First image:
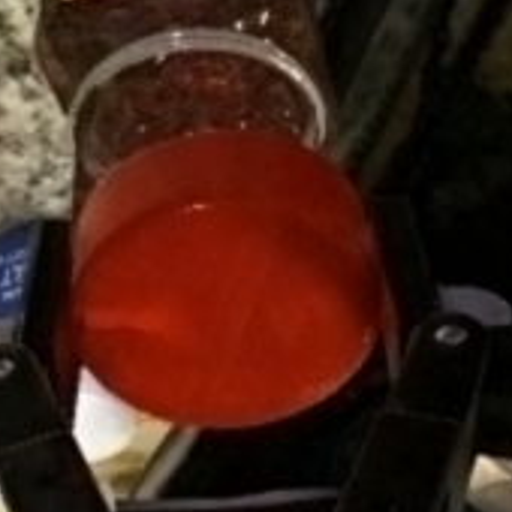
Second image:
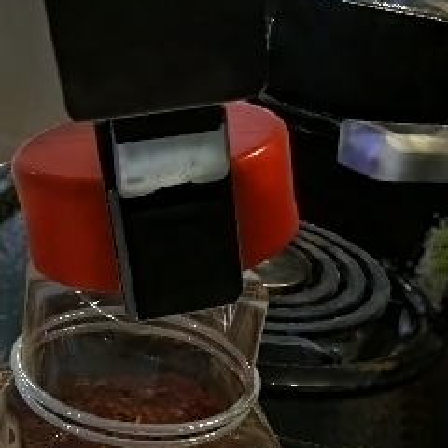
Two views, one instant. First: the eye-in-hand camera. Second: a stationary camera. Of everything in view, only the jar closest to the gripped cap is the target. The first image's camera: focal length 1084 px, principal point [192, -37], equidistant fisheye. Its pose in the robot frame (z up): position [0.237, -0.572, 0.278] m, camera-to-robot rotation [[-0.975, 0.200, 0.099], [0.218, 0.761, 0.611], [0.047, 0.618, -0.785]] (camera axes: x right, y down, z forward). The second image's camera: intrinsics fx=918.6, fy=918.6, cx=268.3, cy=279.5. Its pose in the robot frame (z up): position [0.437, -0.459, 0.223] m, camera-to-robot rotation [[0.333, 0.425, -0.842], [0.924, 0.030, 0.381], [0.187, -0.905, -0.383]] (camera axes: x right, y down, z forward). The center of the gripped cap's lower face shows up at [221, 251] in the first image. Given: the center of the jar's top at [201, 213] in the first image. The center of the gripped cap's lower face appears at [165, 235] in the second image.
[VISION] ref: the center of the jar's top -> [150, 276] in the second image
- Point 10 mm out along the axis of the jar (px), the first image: [204, 254]
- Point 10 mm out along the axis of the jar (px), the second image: [157, 232]
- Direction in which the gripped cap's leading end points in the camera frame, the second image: [0.09, 0.89, 0.44]
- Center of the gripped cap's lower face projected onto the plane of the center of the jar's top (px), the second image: [159, 271]
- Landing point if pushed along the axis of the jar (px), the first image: [219, 218]

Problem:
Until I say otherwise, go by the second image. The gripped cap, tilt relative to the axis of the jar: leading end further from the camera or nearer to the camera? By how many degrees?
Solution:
3 deg further

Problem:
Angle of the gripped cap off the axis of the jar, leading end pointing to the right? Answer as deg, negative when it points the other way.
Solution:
16

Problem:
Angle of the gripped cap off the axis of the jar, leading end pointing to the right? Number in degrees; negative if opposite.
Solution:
16

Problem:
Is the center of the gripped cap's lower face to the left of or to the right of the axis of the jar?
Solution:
Right

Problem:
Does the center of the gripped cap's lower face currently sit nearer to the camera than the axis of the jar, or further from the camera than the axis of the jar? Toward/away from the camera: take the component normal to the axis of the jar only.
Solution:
Further
